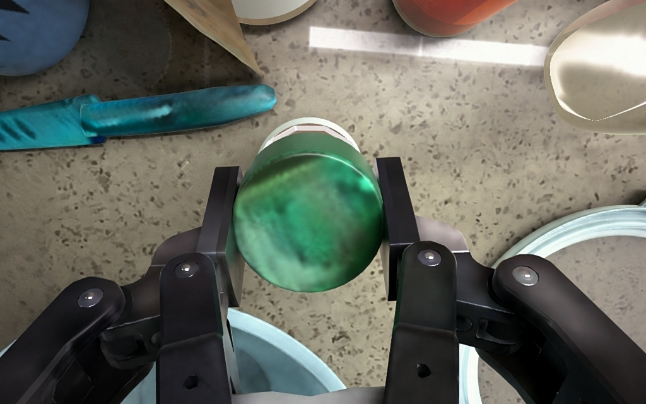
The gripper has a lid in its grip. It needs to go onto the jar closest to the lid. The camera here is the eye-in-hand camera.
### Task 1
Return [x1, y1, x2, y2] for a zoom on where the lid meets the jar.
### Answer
[150, 50, 430, 330]
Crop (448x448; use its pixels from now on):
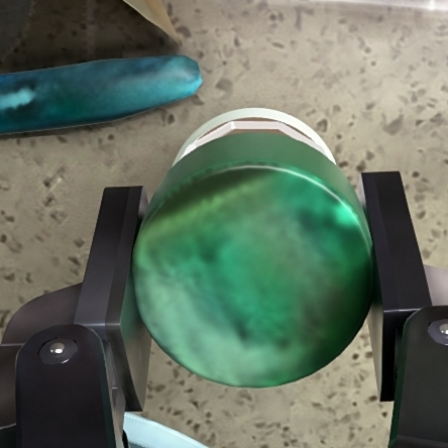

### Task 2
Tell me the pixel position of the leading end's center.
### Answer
(255, 242)

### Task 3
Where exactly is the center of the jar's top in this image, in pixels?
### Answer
(255, 213)

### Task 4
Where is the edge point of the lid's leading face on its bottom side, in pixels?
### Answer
(256, 341)

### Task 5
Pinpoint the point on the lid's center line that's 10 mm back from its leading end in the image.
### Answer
(254, 264)

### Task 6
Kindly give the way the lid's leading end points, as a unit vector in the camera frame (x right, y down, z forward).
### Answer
[-0.01, -0.38, 0.93]

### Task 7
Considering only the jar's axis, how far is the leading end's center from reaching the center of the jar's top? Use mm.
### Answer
Unclear from nearly end-on: probably 0 to 13 mm. A side view would settle it.

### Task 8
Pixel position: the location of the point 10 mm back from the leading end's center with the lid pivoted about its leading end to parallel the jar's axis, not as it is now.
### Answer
(255, 251)

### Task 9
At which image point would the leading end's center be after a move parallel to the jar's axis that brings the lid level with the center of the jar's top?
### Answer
(255, 237)

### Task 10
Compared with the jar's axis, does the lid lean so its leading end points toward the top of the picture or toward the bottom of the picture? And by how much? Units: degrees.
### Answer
14° up

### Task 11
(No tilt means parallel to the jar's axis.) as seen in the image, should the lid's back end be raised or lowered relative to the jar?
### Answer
it should be raised.

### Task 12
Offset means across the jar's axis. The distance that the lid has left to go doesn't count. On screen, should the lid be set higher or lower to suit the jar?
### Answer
higher

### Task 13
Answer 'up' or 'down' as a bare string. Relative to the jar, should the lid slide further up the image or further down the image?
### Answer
up

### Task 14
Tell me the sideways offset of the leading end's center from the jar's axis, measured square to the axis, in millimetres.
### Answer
4.7
